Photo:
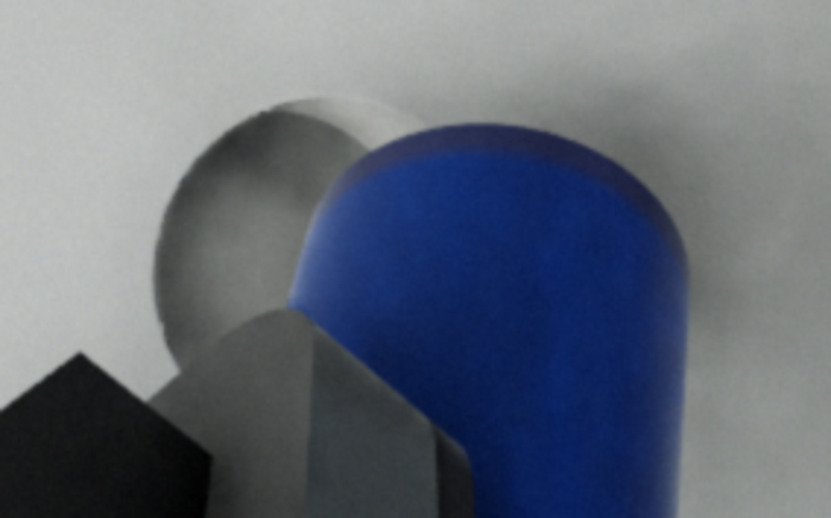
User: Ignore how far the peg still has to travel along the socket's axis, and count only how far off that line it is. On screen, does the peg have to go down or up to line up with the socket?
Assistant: Down
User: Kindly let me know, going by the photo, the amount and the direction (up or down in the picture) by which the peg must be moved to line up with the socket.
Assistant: Down, 1.3 mm
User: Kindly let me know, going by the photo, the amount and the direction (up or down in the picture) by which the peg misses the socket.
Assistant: Up, 1.3 mm
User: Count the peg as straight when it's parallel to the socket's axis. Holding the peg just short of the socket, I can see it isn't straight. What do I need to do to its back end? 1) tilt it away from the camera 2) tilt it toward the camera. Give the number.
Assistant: 1
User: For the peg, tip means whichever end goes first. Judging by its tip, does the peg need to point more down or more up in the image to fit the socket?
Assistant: down
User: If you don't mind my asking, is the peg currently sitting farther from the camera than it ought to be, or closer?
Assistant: farther
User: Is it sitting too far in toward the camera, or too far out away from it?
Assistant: Too far out away from it
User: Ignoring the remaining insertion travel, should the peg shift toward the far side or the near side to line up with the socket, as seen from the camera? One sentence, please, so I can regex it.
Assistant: It should shift toward the near side.
